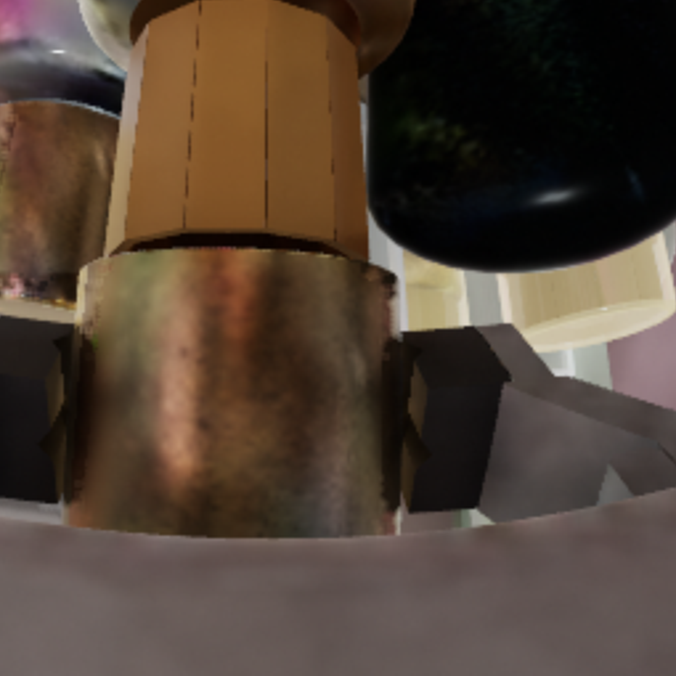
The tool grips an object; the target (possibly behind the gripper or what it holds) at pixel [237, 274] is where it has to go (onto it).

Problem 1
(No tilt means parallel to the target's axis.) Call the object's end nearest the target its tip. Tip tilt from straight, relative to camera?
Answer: 4.6° toward the camera.
